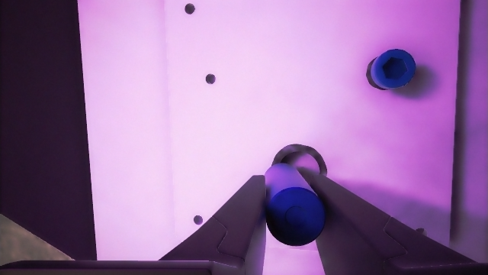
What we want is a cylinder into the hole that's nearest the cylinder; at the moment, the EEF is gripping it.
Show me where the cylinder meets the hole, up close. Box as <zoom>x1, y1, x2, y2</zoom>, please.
<zoom>180, 110, 330, 260</zoom>
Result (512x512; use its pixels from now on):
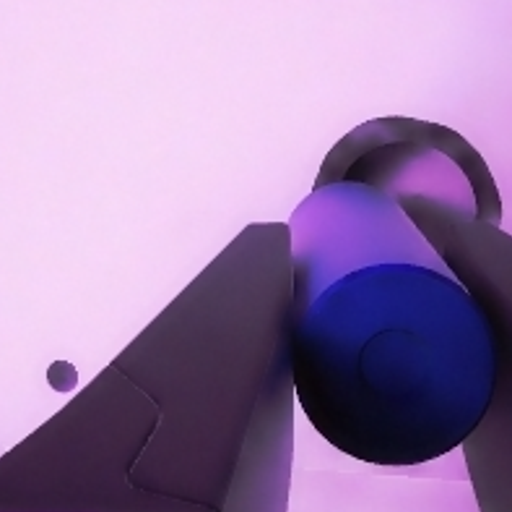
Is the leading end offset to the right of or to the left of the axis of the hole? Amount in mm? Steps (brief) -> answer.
Leading end at [347, 246], hole at [404, 211]
Gap along the axis ≈ 1.7 mm
Pushed straight in, it lands at [349, 242]
Its miss has a component of 54.7 px left
Scale that way ≈ 8.43 px/mm
Offset = 54.7 / 8.43 = 6.5 mm
So: Left, 6.5 mm
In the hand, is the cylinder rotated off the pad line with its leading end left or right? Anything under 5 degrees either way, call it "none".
none
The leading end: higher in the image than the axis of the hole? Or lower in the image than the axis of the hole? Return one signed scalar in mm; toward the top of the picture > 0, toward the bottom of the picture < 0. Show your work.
Leading end at [347, 246], hole at [404, 211]
Gap along the axis ≈ 1.7 mm
Pushed straight in, it lands at [349, 242]
Its miss has a component of 34.4 px toward the bottom of the picture
Scale that way ≈ 8.24 px/mm
Offset = 34.4 / 8.24 = 4.2 mm
So: -4.2
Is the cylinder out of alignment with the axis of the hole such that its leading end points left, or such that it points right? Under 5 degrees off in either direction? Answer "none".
Left
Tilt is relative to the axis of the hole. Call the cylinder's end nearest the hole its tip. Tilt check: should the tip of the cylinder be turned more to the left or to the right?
right
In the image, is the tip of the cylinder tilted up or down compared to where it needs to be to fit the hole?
down
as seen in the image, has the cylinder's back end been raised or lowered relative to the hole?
it's been raised.
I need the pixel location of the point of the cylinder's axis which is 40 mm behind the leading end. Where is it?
[383, 335]
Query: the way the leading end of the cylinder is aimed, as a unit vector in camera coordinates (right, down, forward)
[0.04, -0.05, 1.00]
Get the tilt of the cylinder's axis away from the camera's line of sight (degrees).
11 degrees
